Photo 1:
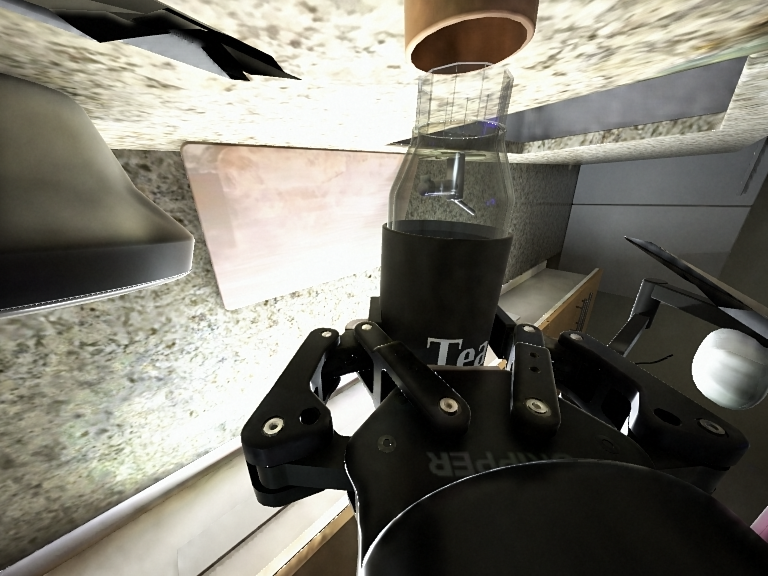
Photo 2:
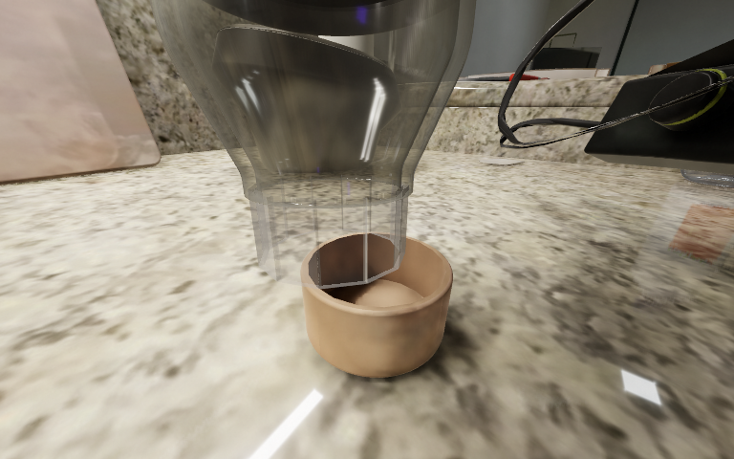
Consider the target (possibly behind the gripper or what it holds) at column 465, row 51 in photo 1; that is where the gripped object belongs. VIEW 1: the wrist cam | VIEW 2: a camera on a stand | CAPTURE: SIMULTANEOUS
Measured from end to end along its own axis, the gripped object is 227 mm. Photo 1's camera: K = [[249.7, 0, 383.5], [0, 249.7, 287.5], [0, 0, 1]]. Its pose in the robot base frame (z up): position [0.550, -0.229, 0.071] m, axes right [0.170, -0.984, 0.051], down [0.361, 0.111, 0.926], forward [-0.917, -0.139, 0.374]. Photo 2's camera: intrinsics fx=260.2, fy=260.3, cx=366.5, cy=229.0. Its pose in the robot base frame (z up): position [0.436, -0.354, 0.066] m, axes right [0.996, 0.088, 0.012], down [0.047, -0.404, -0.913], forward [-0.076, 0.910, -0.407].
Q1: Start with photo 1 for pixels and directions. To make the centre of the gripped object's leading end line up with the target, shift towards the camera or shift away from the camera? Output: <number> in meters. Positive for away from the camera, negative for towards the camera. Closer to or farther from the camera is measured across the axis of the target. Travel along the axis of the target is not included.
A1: -0.0132

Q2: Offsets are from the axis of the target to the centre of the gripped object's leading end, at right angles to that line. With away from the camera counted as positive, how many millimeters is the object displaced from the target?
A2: 13.2 mm

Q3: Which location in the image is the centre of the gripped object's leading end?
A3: (463, 83)

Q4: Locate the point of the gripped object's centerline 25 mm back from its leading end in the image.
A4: (455, 147)

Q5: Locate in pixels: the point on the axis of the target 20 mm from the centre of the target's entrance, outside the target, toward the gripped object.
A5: (461, 112)

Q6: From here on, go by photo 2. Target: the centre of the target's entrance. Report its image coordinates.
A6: (376, 261)

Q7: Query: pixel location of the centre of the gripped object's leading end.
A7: (334, 251)

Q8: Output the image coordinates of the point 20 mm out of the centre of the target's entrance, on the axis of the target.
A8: (377, 200)

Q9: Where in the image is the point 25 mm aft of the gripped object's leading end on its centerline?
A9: (330, 161)

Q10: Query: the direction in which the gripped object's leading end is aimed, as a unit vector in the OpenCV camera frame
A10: [0.00, 0.95, 0.32]

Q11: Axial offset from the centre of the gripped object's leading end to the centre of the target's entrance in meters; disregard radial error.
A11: 0.0061 m

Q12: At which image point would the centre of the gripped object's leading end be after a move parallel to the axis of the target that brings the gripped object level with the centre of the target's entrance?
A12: (335, 269)

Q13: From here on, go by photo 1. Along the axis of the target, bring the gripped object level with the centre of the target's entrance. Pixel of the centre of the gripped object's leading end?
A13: (464, 65)

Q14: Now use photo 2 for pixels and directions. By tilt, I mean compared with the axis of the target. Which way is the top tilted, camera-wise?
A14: Away from the camera.
